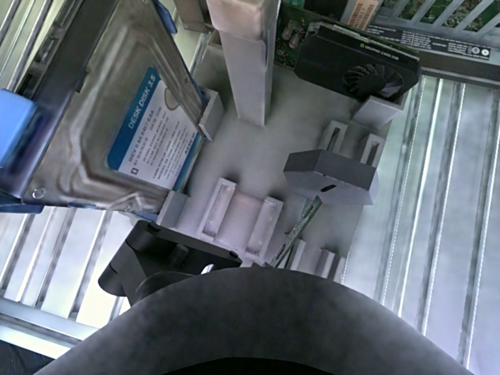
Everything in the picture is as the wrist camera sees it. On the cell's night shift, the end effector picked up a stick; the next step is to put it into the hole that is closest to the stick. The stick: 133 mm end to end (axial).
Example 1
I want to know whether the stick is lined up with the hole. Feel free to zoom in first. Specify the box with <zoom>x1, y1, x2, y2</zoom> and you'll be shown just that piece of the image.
<zoom>240, 150, 410, 320</zoom>
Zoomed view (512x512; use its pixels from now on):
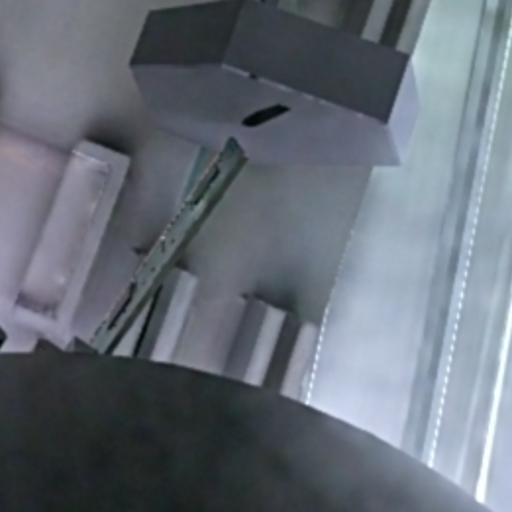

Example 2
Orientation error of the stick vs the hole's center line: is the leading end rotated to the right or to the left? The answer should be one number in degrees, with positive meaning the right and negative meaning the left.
+14.8

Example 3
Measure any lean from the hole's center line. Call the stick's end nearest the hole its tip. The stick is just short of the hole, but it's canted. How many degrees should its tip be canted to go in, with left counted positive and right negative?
+14.8°

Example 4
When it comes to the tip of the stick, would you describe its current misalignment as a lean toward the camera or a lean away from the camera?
Toward

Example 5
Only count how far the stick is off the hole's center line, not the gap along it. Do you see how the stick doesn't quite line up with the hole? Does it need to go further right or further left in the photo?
It needs to go further right.

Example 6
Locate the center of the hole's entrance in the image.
[261, 116]

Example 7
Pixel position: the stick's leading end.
[238, 145]

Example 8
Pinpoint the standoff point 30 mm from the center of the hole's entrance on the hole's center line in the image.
[217, 241]

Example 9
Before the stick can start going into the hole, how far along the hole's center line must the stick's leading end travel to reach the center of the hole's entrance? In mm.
8 mm

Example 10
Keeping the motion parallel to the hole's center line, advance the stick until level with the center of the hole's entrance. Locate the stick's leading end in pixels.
[250, 112]
